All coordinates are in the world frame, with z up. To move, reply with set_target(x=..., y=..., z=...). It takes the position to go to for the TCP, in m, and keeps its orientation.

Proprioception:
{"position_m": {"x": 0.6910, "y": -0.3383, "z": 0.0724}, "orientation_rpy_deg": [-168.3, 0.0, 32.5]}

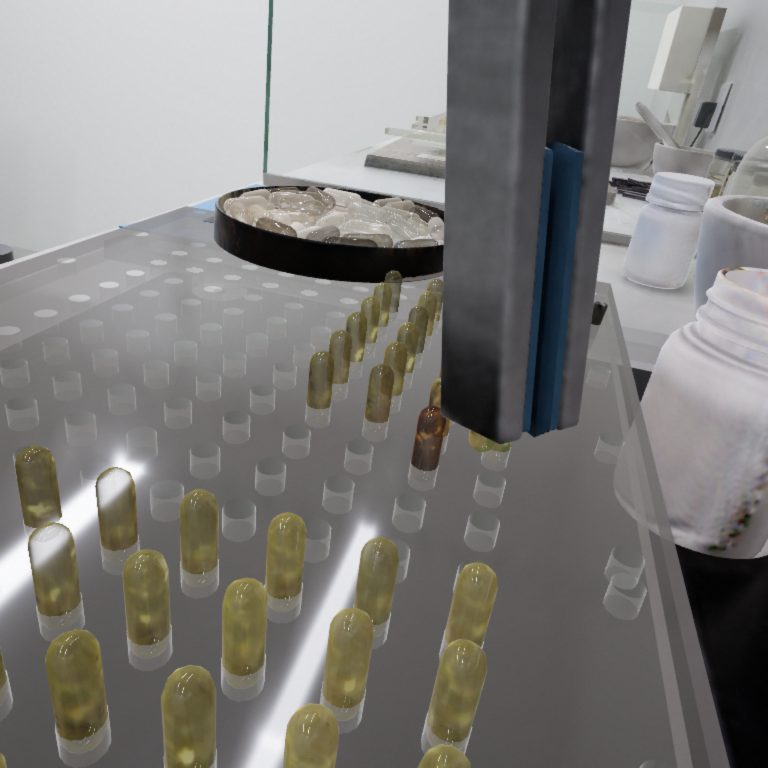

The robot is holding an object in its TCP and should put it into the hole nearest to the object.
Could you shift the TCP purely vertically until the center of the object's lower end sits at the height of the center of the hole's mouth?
set_target(x=0.6910, y=-0.3383, z=0.0677)

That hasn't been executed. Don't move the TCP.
set_target(x=0.6910, y=-0.3383, z=0.0724)
